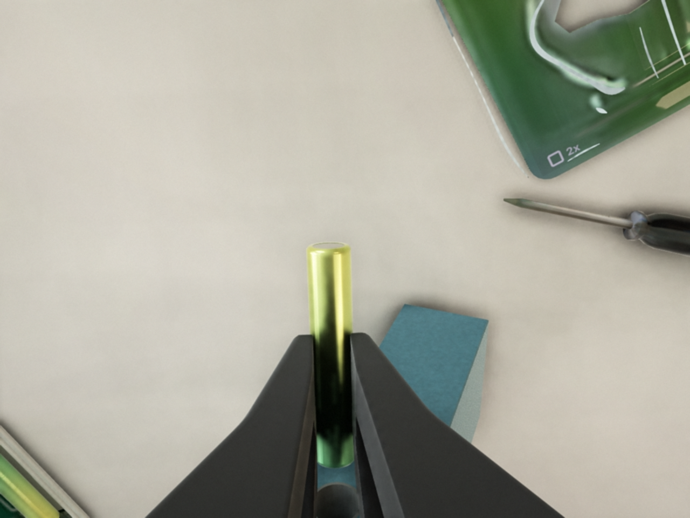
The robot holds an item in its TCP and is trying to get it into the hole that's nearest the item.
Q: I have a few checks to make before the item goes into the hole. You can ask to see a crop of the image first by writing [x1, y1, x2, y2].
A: [240, 248, 510, 518]
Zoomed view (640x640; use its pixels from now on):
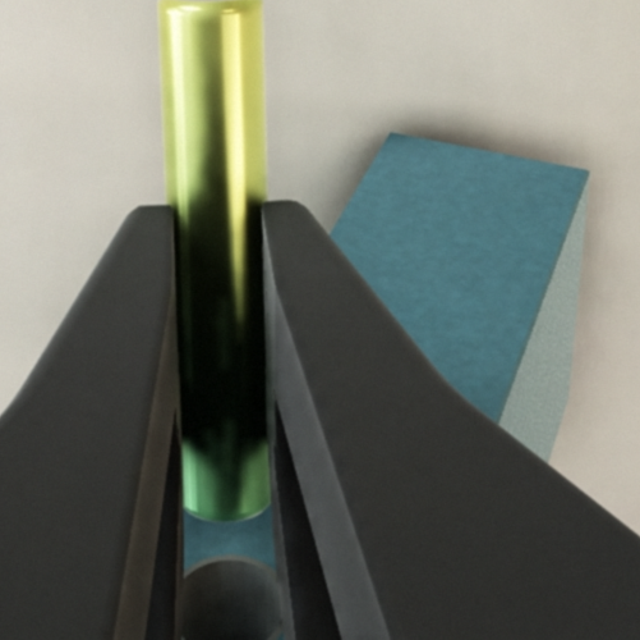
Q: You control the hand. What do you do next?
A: Swing the item's rear end 16° toward the camera, pivoting on its leading end. Then slide it straight in.
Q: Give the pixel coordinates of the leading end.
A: (226, 507)
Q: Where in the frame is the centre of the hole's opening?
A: (227, 605)
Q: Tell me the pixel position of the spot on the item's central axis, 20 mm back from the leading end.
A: (219, 269)
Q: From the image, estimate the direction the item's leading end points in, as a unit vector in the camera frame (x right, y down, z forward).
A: [0.03, 0.98, 0.21]
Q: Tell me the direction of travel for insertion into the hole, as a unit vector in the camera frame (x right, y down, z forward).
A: [0.03, 0.88, 0.48]
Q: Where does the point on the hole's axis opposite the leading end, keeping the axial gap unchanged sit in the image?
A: (221, 504)
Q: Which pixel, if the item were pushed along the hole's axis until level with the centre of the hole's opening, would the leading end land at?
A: (232, 609)
